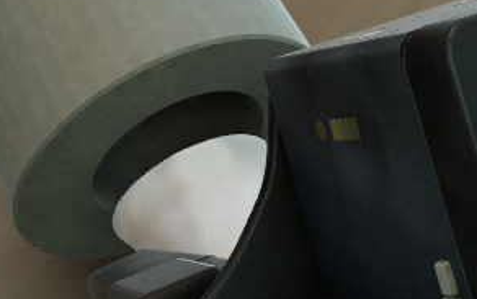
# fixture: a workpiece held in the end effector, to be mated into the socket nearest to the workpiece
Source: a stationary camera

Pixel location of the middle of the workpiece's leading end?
(192, 186)
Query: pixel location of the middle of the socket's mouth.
(180, 153)
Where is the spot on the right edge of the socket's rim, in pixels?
(262, 108)
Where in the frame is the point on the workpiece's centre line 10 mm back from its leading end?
(216, 234)
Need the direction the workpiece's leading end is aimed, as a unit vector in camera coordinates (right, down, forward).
[-0.51, -0.70, 0.49]
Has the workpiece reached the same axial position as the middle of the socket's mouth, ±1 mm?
no
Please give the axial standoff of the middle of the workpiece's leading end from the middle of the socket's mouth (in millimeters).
5.9 mm
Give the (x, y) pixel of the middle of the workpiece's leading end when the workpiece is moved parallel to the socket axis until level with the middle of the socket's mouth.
(178, 160)
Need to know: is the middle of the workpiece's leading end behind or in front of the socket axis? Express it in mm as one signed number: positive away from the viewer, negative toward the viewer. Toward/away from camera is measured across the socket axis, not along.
1.6
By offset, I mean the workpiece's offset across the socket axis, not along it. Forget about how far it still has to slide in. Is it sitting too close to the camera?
No
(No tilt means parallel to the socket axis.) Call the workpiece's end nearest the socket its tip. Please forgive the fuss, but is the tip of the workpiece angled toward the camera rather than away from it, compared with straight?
Yes
